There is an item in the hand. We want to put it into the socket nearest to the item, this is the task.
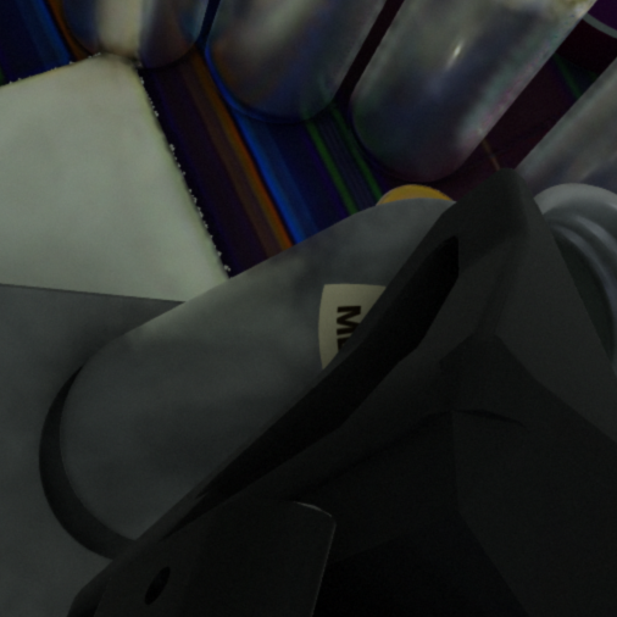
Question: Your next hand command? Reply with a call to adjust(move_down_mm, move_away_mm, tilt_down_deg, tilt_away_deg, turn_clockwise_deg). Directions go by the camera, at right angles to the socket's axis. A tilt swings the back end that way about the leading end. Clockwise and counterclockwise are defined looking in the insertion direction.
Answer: adjust(3.9, -2.3, 7, 0, 0)

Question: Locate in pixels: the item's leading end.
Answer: x=162, y=434

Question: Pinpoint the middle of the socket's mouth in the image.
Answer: x=147, y=450

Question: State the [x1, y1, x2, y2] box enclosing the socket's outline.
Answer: [38, 342, 245, 562]

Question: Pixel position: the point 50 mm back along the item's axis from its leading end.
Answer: x=256, y=406

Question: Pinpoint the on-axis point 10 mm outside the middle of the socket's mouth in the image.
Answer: x=163, y=451

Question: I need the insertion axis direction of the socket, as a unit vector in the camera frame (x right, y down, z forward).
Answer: [-0.55, 0.15, 0.82]

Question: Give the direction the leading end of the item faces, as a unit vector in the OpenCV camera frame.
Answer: [-0.55, 0.26, 0.80]

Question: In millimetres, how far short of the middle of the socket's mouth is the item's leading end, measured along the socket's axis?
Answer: 3.6 mm

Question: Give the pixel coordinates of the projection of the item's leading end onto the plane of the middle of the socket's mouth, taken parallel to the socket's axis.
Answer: x=157, y=434

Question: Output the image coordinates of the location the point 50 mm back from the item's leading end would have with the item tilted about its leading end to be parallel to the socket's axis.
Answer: x=255, y=433
